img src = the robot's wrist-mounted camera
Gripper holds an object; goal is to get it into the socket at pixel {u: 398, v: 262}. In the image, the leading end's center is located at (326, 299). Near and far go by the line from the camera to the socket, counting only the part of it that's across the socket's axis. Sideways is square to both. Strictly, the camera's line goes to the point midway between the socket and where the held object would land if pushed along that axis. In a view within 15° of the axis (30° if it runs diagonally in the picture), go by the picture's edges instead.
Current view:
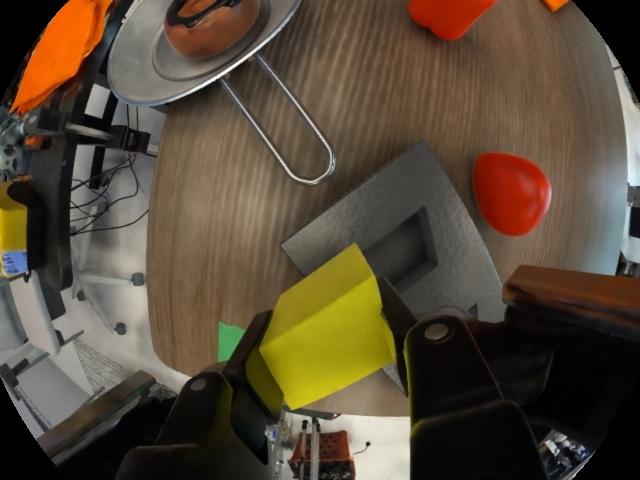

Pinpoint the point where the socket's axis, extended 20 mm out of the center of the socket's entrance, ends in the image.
(413, 275)

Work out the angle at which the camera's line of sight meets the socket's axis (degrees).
22 deg

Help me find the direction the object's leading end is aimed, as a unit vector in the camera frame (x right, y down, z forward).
[0.03, -0.19, 0.98]

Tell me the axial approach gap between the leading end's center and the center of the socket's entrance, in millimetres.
9.0 mm

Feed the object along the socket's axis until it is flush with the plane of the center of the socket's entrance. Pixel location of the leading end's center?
(326, 291)

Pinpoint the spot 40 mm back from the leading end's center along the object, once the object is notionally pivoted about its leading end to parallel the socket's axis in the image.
(326, 355)

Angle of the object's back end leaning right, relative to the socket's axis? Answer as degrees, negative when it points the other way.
-1

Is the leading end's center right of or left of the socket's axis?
Left

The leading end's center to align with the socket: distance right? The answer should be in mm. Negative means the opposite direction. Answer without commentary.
35.9

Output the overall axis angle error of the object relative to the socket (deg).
1 deg
